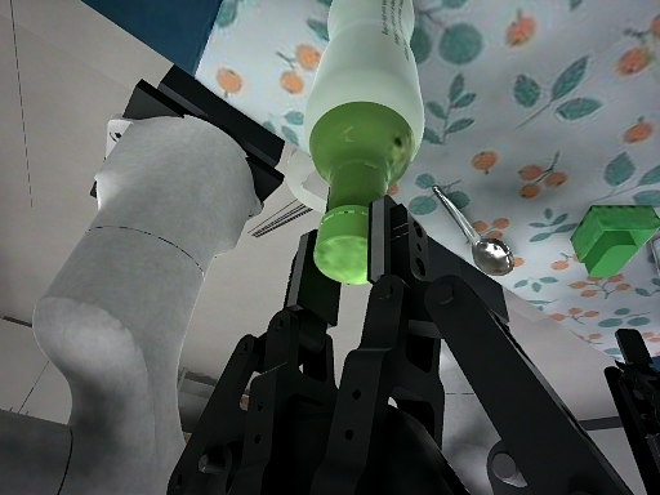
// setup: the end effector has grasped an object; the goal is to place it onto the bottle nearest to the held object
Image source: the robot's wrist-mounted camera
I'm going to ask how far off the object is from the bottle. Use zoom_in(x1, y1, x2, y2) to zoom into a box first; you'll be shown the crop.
zoom_in(290, 150, 420, 280)
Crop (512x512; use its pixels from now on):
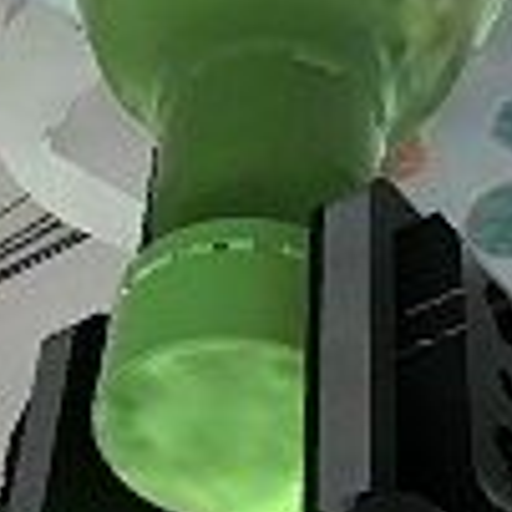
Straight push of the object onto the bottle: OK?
Not yet. Tilt the object's back end 2° to the right and 3° further from the camera, pivoting on its leading end. Move the object 2.0 mm nearer to the camera. Then slide it straight on.
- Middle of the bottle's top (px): [263, 230]
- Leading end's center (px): [255, 323]
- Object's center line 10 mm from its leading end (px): [246, 394]
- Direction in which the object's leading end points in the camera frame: [0.14, -0.75, 0.65]
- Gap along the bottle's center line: 11.8 mm
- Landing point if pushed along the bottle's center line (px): [262, 242]
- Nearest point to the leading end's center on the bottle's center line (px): [256, 311]
